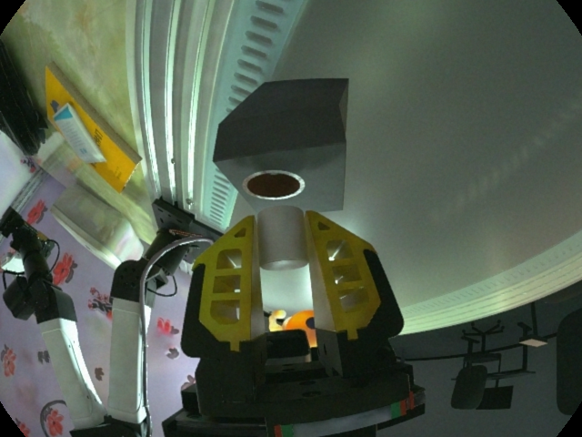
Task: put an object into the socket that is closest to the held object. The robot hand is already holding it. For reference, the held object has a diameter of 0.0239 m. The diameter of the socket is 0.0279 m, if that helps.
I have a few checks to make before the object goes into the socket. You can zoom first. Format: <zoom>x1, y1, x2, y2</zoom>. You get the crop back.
<zoom>200, 140, 360, 300</zoom>
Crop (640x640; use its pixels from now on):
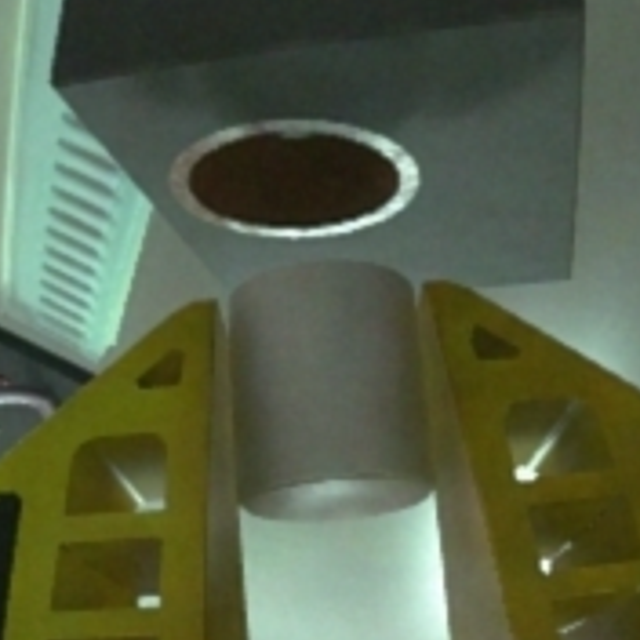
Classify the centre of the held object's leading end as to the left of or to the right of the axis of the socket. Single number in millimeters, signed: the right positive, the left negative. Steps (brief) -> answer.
Leading end at (321, 302), socket at (294, 185)
Gap along the axis ≈ 15.2 mm
Pushed straight in, it lands at (319, 196)
Its miss has a component of 25.5 px to the right
Scale that way ≈ 7.57 px/mm
Offset = 25.5 / 7.57 = 3.4 mm
So: 3.4
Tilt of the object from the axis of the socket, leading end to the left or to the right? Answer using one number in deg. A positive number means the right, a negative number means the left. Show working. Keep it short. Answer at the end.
Leading end at (321, 302)
20 mm back along its center line: (333, 454)
If it were straight, that would be at (324, 457)
The difference has a component of 9.6 px to the right
At about 8.29 px/mm, that's 9.6 / 8.29 = 1.2 mm
Its rear end leans asin(1.2 / 20) = 3° that way, so its leading end points to the left
So: -3
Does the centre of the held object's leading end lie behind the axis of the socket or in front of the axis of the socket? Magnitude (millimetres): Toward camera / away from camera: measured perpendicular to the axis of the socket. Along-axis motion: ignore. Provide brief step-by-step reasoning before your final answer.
Leading end at (321, 302), socket at (294, 185)
Gap along the axis ≈ 15.2 mm
Pushed straight in, it lands at (319, 196)
Its miss has a component of 11.3 px away from the viewer
Scale that way ≈ 3.46 px/mm
Offset = 11.3 / 3.46 = 3.3 mm
So: behind, 3.3 mm
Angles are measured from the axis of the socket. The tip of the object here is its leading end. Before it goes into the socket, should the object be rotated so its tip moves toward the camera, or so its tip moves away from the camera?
It should be rotated so its tip moves toward the camera.
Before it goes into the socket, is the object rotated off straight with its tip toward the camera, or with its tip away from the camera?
It's rotated with its tip away from the camera.
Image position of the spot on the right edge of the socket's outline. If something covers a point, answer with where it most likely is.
(400, 184)
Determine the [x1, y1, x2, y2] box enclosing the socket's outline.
[187, 130, 401, 230]
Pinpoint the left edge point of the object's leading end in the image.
(227, 308)
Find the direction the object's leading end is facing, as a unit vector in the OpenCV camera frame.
[-0.09, -0.91, 0.40]
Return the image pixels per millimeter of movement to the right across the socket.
7.7
